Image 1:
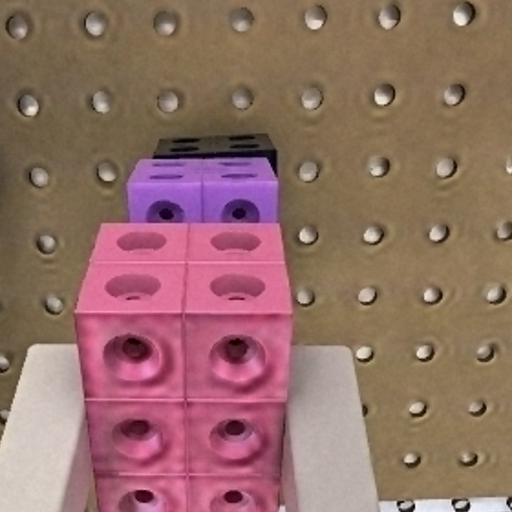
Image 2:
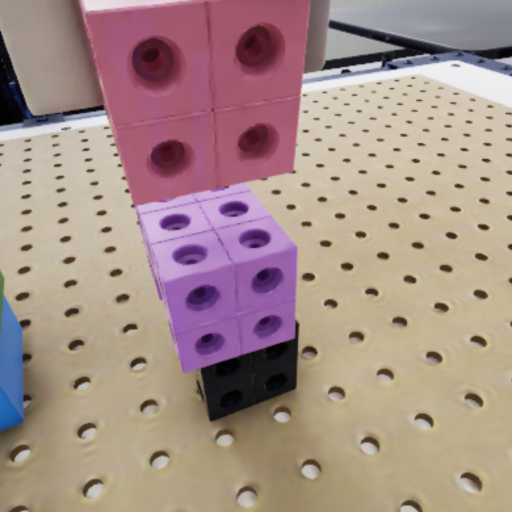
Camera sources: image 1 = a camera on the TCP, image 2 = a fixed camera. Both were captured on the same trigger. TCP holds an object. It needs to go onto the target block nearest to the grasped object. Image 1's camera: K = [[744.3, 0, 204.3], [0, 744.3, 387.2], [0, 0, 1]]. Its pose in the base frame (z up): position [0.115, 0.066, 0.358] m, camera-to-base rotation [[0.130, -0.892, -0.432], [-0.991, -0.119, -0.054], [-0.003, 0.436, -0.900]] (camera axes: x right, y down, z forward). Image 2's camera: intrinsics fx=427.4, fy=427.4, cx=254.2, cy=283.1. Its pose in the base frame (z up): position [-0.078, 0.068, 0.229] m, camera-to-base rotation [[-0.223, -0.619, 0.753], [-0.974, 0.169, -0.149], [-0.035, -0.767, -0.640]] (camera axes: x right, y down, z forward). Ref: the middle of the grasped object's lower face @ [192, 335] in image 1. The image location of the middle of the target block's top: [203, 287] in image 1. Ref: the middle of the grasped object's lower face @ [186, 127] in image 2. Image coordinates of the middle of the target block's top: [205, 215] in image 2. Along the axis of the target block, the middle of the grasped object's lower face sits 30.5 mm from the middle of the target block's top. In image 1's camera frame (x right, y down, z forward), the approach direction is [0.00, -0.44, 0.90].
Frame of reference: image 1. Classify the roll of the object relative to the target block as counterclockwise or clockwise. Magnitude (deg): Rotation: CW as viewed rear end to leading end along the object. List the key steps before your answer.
Across its leading end, its midline runs from [111, 334] to [273, 335]
Matched to the target block, that would run from [111, 335] to [273, 334]
So it's rolled about 1° clockwise
So: Clockwise, 1°
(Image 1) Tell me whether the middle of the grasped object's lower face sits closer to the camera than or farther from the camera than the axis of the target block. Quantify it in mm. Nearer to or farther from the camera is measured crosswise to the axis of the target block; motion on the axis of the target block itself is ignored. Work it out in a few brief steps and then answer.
Image 1: leading end at [192, 335], target block at [203, 287]
Image 2: leading end at [186, 127], target block at [205, 215]
Let g be the gap along the axis, d the offset away from image 1's camera, and s the offset to the right in image 1
s ≈ -2.6 mm
In image 1 it looks 11.8 mm out along the axis: 0.31 g + 0.95 d + 0.02 s = 11.8
In image 2 it looks 25.0 mm out along the axis: 0.86 g - 0.5 d + 0.08 s = 25.0
Solving: g = 30.7 mm, d = 2.4 mm
So: Farther, 2.4 mm
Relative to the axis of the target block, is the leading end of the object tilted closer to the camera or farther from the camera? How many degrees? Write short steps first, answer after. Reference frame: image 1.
If it were straight, the object would be seen about 22° from end-on
It's seen about 32° from end-on
Its rear end leans 32 - 22 = 10° farther from the camera, so its leading end points closer to the camera
So: Closer, 10°
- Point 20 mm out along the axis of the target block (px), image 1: [203, 312]
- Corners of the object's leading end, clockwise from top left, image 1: [100, 222], [279, 222], [267, 428], [119, 428]
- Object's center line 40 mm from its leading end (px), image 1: [186, 438]
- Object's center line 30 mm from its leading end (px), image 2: [172, 7]
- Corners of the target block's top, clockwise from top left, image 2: [129, 189], [234, 168], [299, 247], [162, 283]
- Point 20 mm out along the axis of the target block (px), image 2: [197, 158]
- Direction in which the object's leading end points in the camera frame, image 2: [-0.02, 0.65, 0.76]
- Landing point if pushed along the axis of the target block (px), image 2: [198, 220]
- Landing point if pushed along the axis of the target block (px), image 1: [193, 295]
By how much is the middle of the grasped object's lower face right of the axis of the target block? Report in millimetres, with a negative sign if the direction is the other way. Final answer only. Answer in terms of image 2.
-2.2
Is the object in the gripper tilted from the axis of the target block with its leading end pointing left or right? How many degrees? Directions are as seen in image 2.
Left, 1°
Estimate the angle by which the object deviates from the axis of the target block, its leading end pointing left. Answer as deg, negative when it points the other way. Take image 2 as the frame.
1
